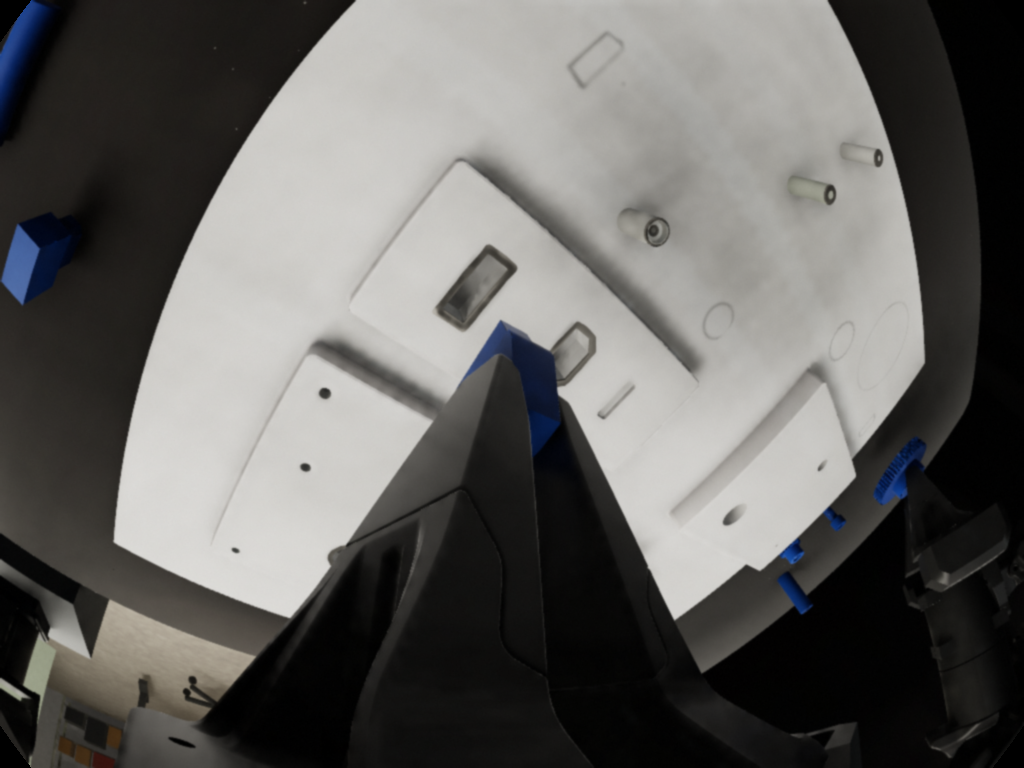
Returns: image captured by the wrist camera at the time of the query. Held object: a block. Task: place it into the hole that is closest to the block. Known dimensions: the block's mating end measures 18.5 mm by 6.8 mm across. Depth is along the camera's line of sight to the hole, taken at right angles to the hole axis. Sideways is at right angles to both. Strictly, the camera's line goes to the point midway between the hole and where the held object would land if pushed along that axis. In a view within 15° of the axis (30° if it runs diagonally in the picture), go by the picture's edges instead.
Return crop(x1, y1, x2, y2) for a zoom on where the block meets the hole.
crop(370, 200, 620, 450)
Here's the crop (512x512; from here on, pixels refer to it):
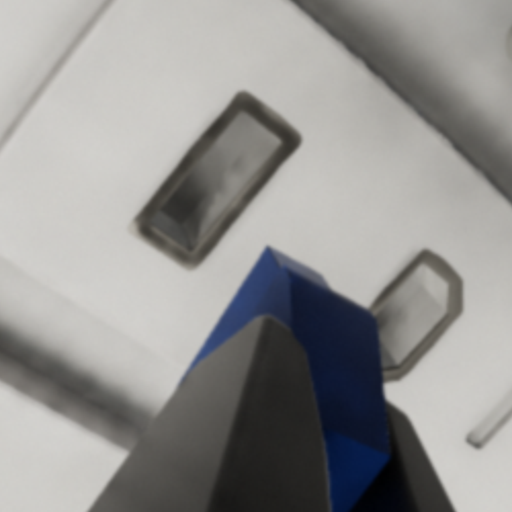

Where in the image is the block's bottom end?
(246, 332)

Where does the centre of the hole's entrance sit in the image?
(215, 182)

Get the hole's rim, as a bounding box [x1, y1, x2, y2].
[147, 109, 284, 253]

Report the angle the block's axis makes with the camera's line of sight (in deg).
29

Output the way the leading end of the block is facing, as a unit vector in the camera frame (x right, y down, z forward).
[-0.24, -0.50, 0.84]

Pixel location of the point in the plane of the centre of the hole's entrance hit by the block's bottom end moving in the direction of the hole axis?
(203, 229)

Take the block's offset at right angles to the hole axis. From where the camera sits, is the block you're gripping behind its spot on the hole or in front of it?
Behind

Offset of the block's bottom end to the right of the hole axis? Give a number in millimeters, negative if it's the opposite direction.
-4.1

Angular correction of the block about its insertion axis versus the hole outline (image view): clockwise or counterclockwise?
clockwise

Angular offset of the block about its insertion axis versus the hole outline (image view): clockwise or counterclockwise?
counterclockwise
